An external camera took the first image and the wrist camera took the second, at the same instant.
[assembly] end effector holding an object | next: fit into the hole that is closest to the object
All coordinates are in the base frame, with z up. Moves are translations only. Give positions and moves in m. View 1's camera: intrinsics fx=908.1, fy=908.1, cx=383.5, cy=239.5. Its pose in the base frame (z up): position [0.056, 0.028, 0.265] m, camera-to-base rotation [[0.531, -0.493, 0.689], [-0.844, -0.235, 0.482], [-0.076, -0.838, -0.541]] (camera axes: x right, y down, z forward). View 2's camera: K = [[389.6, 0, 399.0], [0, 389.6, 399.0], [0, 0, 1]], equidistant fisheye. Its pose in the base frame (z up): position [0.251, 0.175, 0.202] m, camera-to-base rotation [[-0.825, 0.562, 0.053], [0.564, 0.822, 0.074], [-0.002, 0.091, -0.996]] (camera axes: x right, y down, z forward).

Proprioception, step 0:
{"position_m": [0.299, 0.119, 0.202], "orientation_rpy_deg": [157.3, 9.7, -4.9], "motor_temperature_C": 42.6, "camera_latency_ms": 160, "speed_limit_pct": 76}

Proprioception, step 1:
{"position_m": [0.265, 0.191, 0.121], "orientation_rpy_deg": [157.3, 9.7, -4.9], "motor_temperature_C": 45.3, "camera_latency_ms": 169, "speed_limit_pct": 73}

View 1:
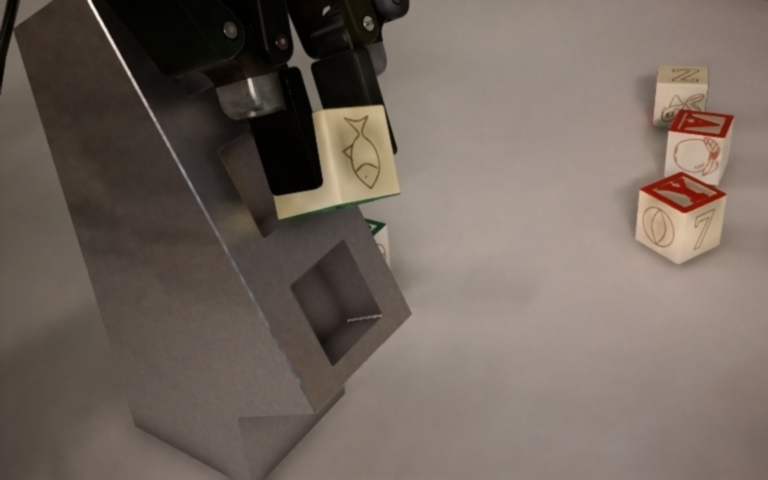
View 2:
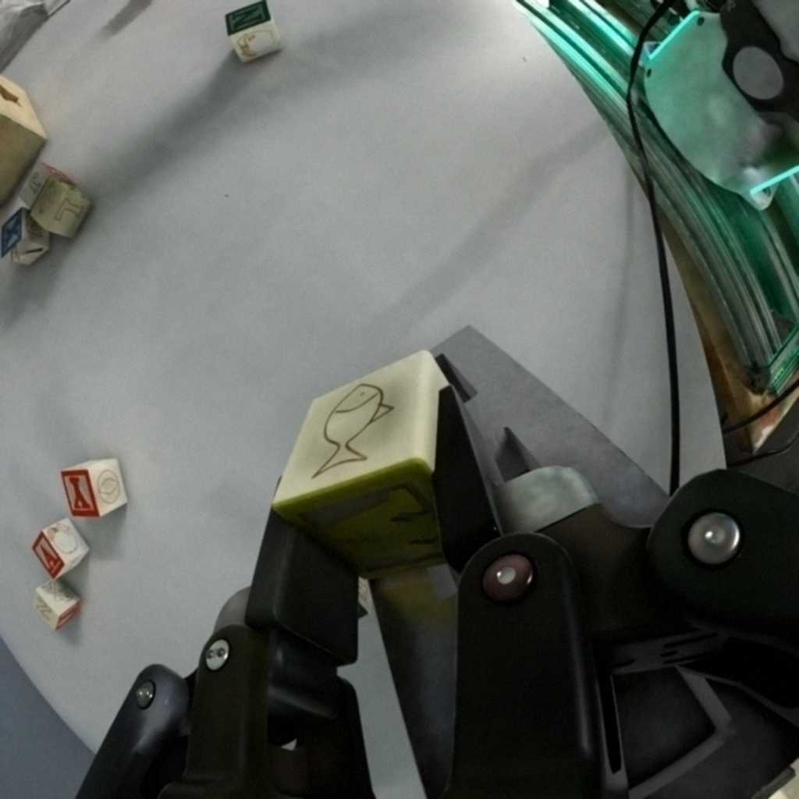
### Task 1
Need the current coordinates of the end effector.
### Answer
[0.265, 0.191, 0.121]
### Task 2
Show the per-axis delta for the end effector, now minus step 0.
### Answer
[-0.034, 0.072, -0.081]
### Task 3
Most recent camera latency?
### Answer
169 ms
